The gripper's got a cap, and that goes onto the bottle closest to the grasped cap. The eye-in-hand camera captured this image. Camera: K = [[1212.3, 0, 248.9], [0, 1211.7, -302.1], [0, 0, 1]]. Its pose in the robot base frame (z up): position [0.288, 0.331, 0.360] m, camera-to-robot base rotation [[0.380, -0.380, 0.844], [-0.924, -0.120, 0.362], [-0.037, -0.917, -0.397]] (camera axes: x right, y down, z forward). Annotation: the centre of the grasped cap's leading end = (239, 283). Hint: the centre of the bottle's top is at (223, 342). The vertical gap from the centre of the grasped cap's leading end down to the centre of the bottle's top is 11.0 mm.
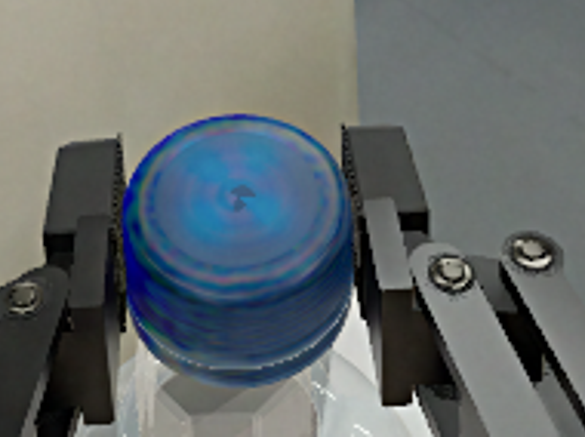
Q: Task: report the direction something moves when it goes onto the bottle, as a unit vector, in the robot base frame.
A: [0.00, 0.00, -1.00]
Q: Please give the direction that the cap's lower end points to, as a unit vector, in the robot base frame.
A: [0.04, 0.04, -1.00]
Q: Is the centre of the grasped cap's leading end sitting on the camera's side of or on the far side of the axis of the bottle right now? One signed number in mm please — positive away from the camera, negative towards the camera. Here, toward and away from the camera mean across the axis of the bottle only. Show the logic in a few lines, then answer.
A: Lower end at (239, 283), bottle at (223, 342)
Gap along the axis ≈ 11.0 mm
Pushed straight on, it lands at (242, 339)
Its miss has a component of 1.1 px away from the camera
Scale that way ≈ 6.2 px/mm
Offset = 1.1 / 6.2 = 0.2 mm
=> +0.2
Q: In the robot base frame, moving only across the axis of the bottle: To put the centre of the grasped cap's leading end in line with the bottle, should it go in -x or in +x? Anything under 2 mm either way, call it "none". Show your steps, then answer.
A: Move right ≈ -2.8 mm, along [0.44, -0.90, 0.00]
Move away from the camera ≈ -0.2 mm, along [0.90, 0.44, 0.00]
x: -2.8 × 0.44 + -0.2 × 0.9 = -1.4 mm
=> none
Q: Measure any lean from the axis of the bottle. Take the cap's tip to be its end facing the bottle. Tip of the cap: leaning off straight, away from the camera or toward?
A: Away
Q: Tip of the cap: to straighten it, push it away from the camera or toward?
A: Toward
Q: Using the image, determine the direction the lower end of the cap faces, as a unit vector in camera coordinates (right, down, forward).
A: [0.02, 0.89, 0.45]
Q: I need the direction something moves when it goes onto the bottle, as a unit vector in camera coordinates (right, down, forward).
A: [0.04, 0.92, 0.40]
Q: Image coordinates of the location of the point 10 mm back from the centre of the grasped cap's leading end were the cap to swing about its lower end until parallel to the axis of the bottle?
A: (236, 229)
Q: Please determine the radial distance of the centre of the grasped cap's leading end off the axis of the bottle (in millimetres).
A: 2.8
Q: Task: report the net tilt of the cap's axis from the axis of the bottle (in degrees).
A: 3
